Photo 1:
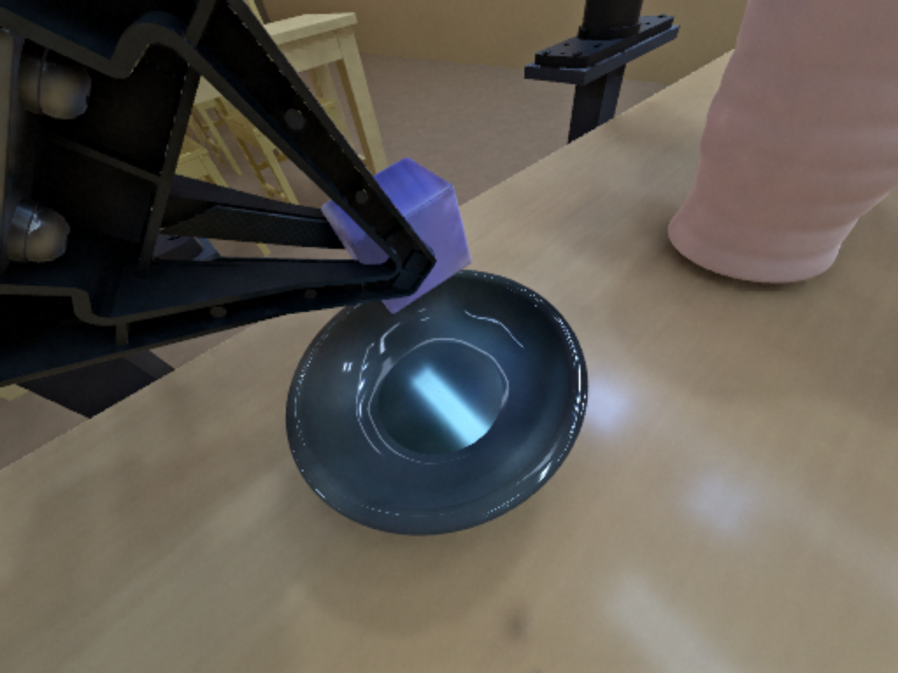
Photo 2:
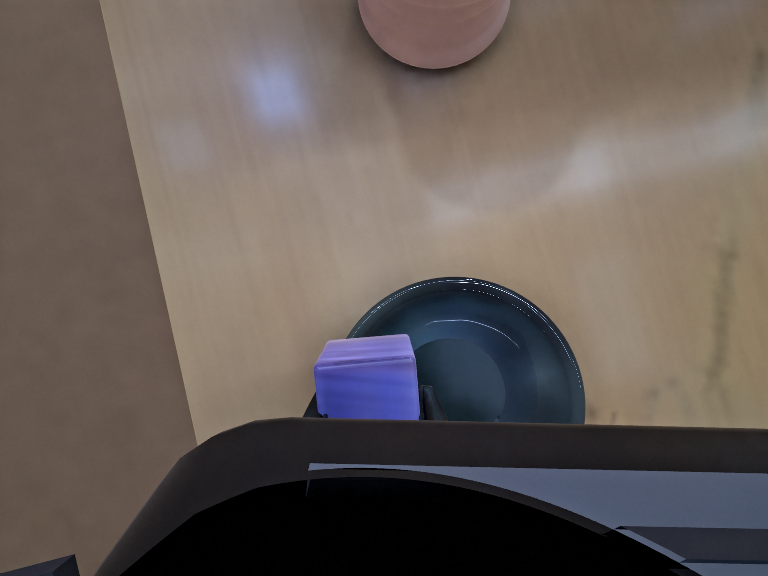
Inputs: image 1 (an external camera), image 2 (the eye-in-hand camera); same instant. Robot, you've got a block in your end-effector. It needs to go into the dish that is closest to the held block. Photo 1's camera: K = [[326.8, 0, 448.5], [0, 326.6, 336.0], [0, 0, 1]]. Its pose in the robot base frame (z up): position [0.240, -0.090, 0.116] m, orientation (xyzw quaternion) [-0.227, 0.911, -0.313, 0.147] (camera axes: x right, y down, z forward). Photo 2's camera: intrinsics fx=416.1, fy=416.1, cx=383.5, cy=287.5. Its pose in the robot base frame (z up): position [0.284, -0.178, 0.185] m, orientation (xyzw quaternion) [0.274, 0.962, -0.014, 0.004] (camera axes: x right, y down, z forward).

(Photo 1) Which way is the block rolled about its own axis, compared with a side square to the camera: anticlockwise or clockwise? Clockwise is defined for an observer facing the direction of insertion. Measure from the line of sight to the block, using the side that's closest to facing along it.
anticlockwise
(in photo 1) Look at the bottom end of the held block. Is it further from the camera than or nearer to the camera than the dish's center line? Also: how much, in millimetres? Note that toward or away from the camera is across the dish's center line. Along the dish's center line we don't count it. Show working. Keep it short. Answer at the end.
Photo 1: leading end at (415, 269), dish at (429, 362)
Photo 2: leading end at (371, 382), dish at (455, 405)
Let g be the gap along the axis, d the offset away from photo 1's camera, and s the offset to the right in photo 1
s ≈ 3.3 mm
In photo 1 it looks 32.3 mm out along the axis: 0.6 g + 0.8 d - 0.02 s = 32.3
In photo 2 it looks -19.9 mm out along the axis: 0.29 g - 0.68 d - 0.68 s = -19.9
Solving: g = 12.3 mm, d = 31.2 mm
Answer: further, 31.2 mm
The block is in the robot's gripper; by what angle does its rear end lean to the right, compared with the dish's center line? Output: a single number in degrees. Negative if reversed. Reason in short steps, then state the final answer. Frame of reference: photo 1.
Leading end at (415, 269)
10 mm back along its center line: (405, 246)
If it were straight, that would be at (408, 244)
The difference has a component of 4.0 px to the left
At about 3.11 px/mm, that's 4.0 / 3.11 = 1.3 mm
Its rear end leans asin(1.3 / 10) = 7° that way, so its leading end points to the right
Answer: -7
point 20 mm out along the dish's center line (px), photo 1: (417, 319)
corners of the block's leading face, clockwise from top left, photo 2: (326, 339), (408, 332), (416, 424), (335, 431)
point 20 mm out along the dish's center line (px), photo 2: (465, 422)
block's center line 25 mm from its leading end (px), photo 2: (369, 413)
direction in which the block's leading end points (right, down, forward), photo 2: [-0.01, -0.11, 0.99]
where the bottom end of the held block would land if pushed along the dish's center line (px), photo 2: (373, 375)
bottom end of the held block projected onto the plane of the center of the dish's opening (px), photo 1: (421, 295)
